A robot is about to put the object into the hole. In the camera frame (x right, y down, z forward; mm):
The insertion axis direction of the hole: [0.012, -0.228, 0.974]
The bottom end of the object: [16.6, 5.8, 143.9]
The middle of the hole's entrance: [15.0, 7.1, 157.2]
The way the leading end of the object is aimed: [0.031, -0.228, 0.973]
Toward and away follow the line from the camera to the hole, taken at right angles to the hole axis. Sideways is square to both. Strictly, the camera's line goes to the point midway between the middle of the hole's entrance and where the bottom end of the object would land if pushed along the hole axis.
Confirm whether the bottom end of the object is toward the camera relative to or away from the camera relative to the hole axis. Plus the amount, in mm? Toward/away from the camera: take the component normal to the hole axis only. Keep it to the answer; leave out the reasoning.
3.4 mm toward

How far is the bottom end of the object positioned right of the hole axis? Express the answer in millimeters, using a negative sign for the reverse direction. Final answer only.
3.1

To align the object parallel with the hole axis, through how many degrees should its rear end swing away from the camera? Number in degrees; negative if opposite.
0

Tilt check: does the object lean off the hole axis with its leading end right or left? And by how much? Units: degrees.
1° right
